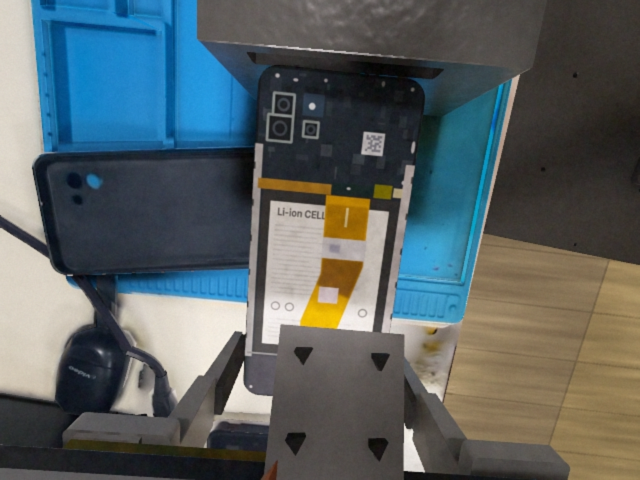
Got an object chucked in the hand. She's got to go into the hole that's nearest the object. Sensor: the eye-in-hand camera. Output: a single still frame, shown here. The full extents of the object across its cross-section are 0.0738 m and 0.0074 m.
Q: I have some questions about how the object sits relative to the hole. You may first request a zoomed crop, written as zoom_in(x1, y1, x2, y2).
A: zoom_in(230, 10, 590, 370)
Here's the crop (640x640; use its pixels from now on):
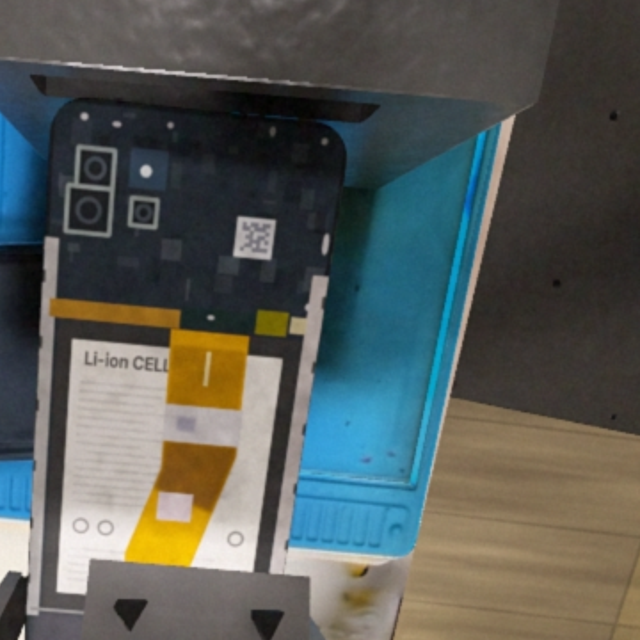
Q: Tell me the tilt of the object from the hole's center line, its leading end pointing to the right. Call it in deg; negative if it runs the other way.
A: 0
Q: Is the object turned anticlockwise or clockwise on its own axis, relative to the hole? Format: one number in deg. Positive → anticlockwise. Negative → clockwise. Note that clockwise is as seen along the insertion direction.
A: -2
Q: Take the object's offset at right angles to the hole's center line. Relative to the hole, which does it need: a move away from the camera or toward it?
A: toward
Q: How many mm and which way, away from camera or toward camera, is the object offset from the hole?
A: 7 mm away from the camera.
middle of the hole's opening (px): (203, 100)
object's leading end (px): (201, 114)
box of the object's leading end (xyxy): [67, 94, 336, 132]
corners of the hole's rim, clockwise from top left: (28, 74), (382, 104), (362, 123), (42, 96)
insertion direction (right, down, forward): [0.09, -0.98, -0.20]
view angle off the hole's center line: 72 degrees
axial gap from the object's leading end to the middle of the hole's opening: 0.1 cm
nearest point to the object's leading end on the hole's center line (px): (202, 104)
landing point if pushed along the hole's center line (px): (202, 109)
